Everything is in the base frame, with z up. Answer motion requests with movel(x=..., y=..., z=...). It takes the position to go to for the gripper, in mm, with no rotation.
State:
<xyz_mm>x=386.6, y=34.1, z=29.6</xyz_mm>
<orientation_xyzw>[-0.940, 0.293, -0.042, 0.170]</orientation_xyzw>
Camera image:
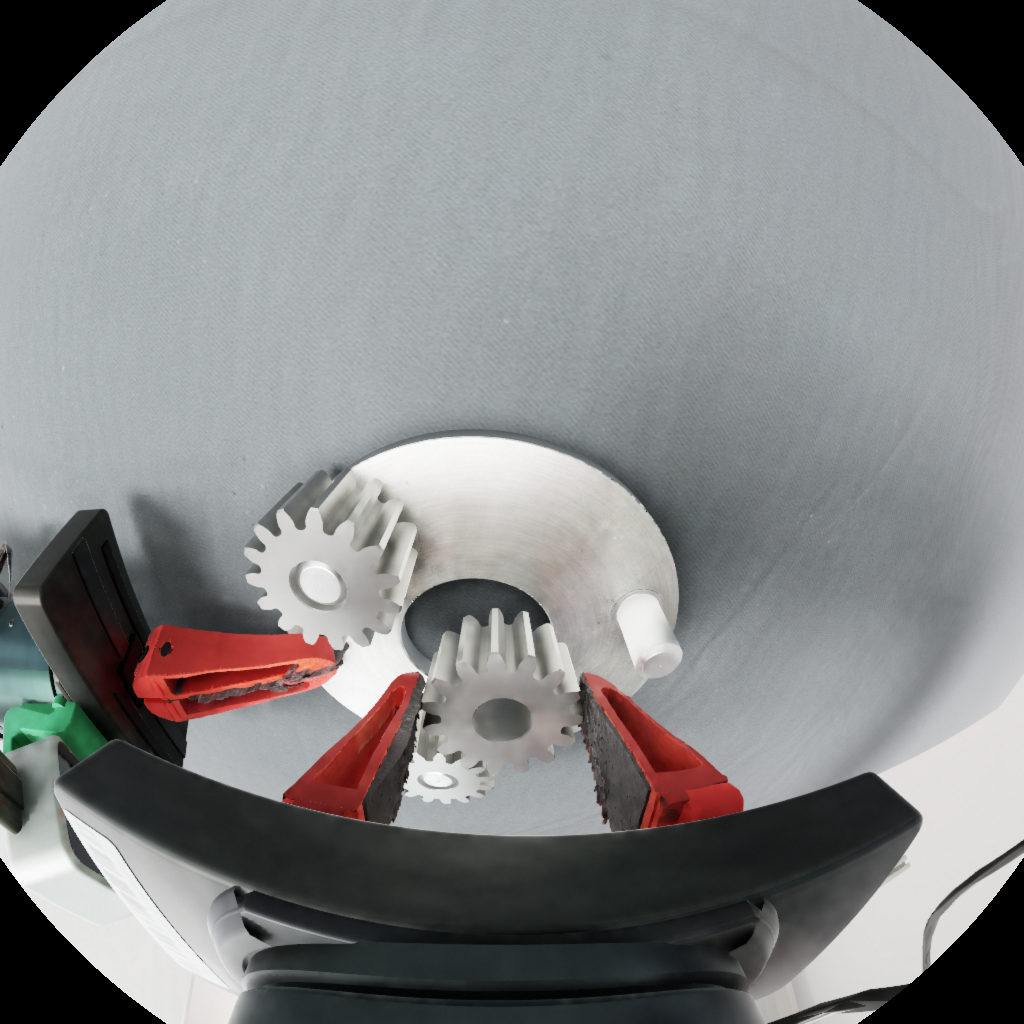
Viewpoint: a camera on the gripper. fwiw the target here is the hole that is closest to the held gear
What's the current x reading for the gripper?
386.6
